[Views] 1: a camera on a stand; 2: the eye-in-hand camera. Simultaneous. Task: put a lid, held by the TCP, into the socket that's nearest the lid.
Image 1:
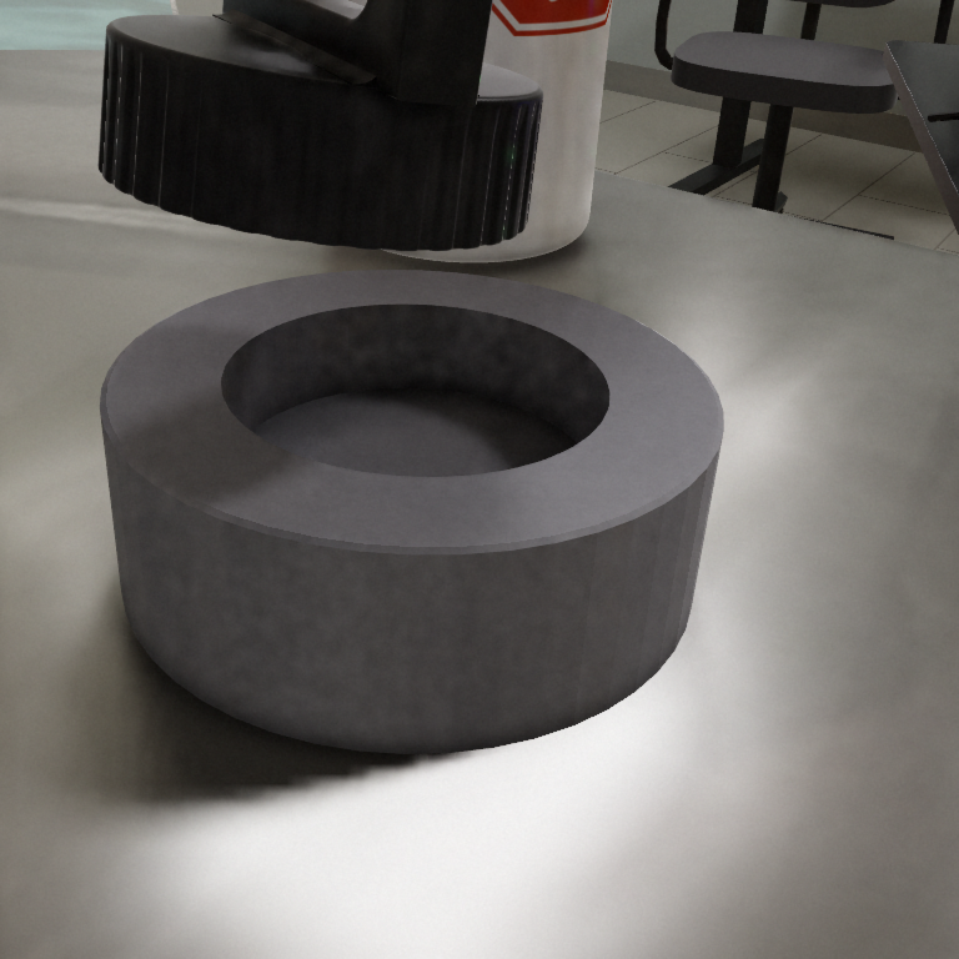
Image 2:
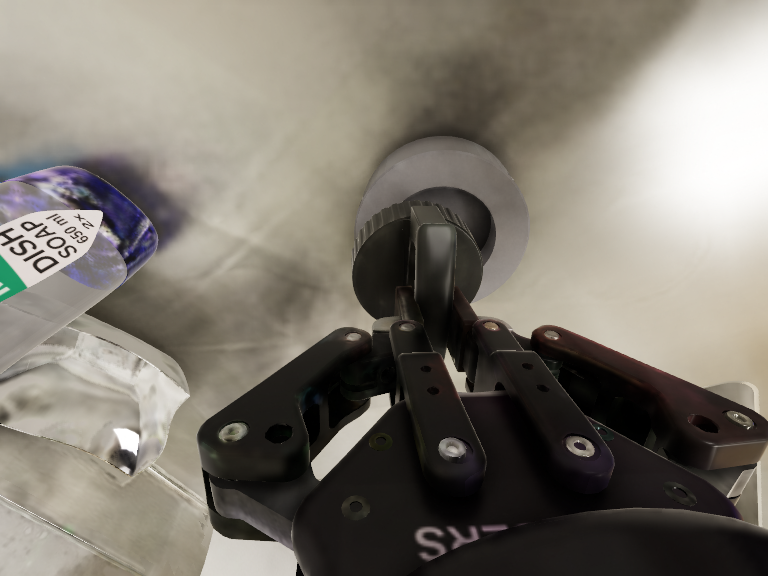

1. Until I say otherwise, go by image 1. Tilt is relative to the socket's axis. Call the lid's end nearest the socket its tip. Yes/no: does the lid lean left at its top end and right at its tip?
no
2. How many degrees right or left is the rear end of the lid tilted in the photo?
6° right.
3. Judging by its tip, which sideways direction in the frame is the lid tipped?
Left
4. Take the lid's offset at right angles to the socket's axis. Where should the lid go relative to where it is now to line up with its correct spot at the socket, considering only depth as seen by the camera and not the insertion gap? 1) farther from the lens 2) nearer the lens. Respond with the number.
1
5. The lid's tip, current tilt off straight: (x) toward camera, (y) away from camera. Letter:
x
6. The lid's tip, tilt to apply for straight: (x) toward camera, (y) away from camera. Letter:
y
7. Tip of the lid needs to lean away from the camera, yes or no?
Yes
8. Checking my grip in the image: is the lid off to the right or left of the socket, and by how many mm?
Left, 17.4 mm
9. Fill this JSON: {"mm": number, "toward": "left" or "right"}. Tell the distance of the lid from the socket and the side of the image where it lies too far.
{"mm": 17.4, "toward": "left"}
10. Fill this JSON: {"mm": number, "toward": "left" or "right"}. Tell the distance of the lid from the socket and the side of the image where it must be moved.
{"mm": 17.4, "toward": "right"}
